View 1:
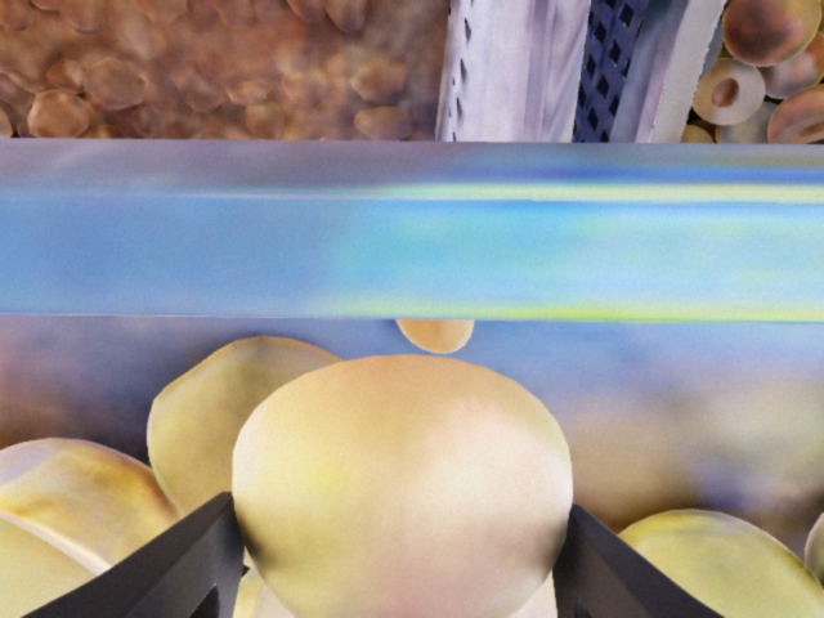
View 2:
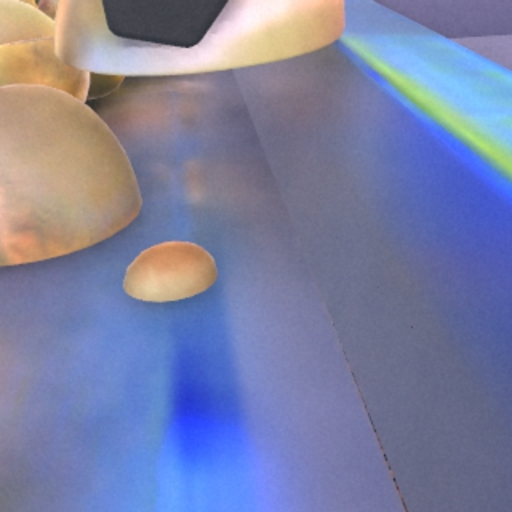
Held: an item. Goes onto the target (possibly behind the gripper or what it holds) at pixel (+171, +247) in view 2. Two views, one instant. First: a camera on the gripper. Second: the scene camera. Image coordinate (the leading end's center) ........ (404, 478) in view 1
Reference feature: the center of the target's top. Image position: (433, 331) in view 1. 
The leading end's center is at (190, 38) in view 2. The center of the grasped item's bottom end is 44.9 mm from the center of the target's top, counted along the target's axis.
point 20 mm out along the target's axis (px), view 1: (434, 392)
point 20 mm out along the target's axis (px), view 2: (171, 167)
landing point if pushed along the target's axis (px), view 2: (186, 236)
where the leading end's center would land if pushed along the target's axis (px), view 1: (408, 318)
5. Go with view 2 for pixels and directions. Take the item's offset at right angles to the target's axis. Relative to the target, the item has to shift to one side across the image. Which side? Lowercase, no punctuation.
left
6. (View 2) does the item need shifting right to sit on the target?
no
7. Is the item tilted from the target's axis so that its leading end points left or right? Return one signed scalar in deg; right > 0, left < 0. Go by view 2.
+2
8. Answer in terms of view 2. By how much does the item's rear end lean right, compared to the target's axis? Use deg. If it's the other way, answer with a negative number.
-2
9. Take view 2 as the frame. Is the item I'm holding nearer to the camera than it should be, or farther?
It's farther than it should be.
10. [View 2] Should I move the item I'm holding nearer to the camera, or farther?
I should move it nearer.
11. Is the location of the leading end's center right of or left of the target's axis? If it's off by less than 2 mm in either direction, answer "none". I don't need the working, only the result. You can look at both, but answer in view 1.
left
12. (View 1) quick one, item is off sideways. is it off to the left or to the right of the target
to the left
